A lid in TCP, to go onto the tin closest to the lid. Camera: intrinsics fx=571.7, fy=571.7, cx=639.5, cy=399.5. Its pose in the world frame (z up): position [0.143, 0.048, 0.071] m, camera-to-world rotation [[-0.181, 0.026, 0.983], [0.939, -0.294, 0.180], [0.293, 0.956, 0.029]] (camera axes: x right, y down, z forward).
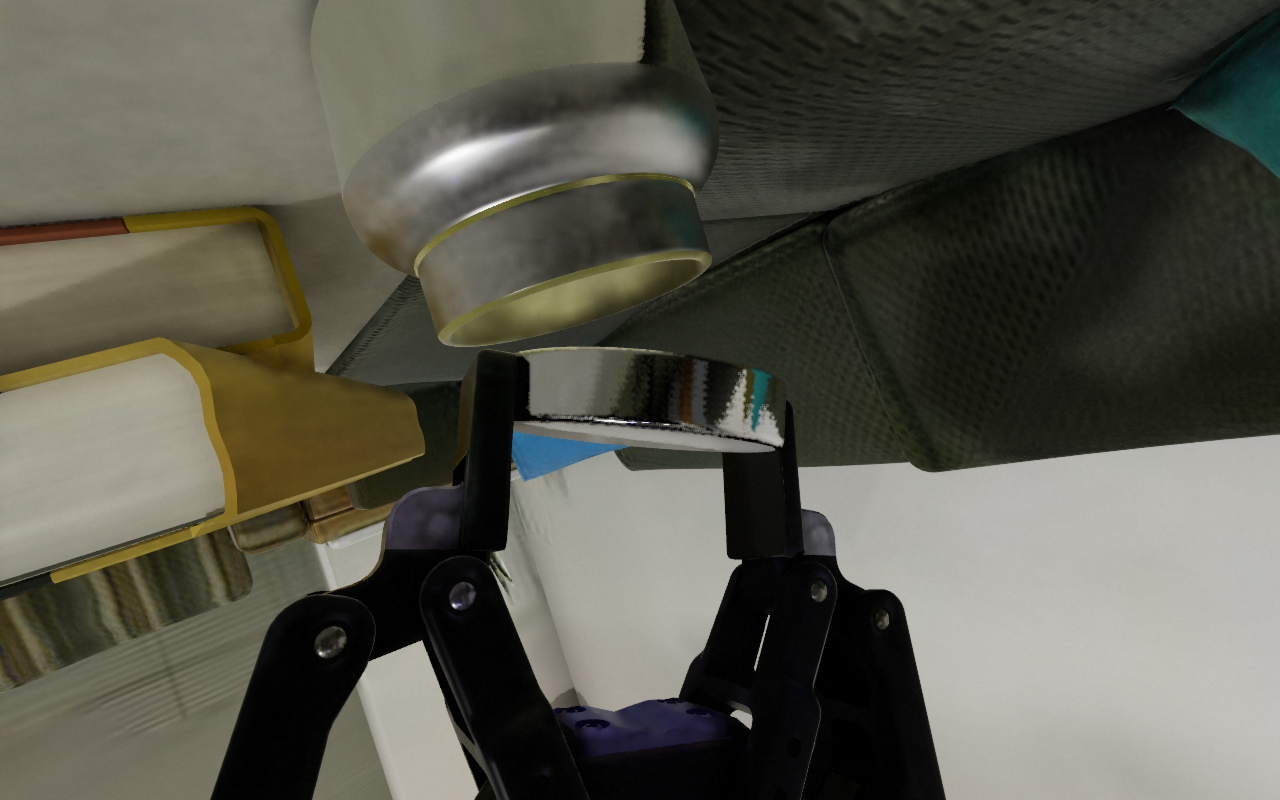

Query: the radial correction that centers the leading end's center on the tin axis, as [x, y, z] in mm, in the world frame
[-2.5, -9.2, 0.0]

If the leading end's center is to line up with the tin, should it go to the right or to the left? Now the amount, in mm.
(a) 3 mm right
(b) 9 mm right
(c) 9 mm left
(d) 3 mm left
c

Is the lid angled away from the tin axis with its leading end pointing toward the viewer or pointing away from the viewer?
Away

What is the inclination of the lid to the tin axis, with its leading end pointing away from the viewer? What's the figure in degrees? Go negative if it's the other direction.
9

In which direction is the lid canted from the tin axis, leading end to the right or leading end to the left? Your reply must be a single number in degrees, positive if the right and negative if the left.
22

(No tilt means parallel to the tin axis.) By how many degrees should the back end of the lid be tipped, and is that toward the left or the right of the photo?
22°, toward the right.

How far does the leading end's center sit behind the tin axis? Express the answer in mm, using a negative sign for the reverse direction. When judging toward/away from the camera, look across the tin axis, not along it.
4

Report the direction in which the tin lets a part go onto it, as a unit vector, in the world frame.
[0.00, 0.00, -1.00]

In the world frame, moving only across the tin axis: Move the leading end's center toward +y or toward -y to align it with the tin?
-y

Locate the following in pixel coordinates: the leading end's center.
[643, 379]

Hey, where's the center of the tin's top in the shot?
[579, 306]

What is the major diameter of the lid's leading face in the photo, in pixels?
287

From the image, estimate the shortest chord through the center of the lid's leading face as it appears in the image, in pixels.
50

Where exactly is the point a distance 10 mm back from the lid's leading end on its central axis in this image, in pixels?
[639, 423]

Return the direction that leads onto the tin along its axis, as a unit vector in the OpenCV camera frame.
[-0.29, -0.96, -0.03]

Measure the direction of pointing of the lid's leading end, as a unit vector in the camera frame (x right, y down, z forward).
[0.08, -0.99, 0.13]

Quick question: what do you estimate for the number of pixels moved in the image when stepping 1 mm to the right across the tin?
4.6

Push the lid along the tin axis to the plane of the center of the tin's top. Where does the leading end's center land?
[617, 298]

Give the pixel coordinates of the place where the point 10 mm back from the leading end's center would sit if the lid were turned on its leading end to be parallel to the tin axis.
[655, 421]
